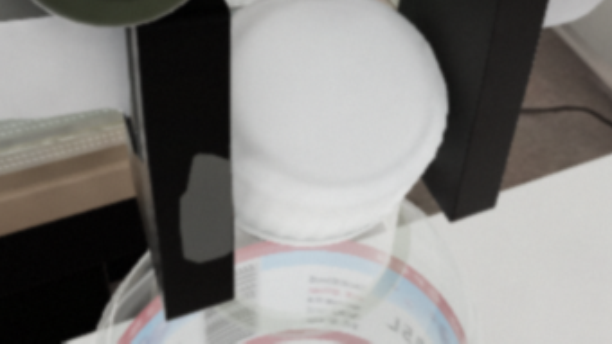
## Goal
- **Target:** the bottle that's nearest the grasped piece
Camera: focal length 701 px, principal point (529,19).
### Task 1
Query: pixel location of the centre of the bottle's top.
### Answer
(307,235)
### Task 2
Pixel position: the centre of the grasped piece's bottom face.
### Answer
(311,133)
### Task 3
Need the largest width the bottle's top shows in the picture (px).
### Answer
220
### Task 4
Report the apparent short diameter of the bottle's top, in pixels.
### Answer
170
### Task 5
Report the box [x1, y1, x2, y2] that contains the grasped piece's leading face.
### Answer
[188, 37, 418, 246]
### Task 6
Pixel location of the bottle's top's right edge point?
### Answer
(411,232)
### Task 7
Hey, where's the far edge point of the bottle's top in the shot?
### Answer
(311,158)
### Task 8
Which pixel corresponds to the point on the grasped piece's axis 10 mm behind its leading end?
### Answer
(325,100)
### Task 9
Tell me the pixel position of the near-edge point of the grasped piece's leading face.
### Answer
(296,247)
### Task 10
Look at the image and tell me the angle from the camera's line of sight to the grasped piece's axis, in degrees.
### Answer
24
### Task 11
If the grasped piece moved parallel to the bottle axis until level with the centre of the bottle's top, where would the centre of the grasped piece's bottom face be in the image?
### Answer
(304,238)
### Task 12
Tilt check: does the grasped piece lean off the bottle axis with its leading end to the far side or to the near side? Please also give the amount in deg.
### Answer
23° to the far side
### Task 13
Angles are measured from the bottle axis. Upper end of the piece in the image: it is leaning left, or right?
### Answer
right
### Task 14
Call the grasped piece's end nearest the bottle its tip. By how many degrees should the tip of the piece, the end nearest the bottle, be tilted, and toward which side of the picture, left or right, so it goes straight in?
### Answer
8° to the right
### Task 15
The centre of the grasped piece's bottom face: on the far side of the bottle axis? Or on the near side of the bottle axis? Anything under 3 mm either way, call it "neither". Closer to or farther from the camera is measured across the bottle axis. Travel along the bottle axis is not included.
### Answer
neither
